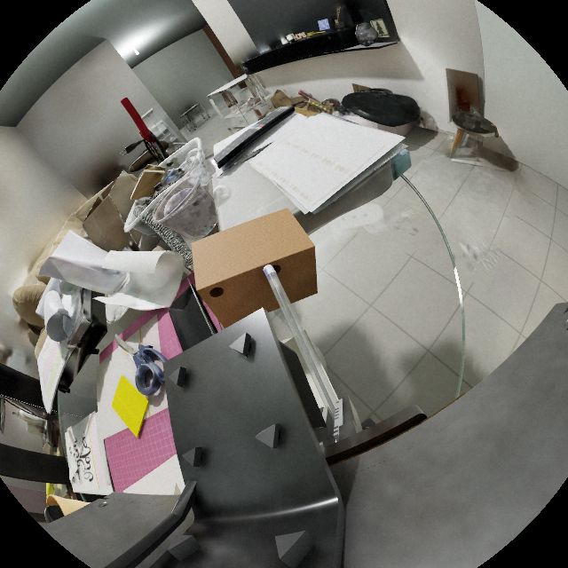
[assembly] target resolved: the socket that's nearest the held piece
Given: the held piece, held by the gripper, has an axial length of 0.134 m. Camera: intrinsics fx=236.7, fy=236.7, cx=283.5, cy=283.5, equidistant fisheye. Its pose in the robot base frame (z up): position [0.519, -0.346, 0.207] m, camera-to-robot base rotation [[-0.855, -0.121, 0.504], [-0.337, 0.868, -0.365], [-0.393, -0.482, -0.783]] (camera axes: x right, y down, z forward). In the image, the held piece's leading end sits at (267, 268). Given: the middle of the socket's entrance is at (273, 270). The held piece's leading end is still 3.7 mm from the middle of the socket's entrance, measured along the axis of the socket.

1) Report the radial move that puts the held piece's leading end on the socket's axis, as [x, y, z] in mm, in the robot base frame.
[-1.5, -1.4, -9.9]
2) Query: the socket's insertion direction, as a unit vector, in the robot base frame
[0.69, -0.73, 0.00]
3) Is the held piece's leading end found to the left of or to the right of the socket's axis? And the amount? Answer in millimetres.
3.8 mm left
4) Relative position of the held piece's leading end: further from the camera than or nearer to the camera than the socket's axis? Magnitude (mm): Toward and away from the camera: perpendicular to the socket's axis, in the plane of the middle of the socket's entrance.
9.4 mm nearer
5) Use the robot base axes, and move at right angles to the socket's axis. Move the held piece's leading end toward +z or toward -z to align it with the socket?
-z
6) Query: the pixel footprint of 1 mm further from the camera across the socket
0.8
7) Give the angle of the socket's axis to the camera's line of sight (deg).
48.3
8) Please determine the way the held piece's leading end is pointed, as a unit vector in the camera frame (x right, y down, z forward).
[-0.35, -0.71, 0.61]
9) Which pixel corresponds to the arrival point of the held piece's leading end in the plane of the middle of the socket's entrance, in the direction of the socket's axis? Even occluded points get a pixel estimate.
(266, 265)
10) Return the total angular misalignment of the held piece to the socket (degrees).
0.8
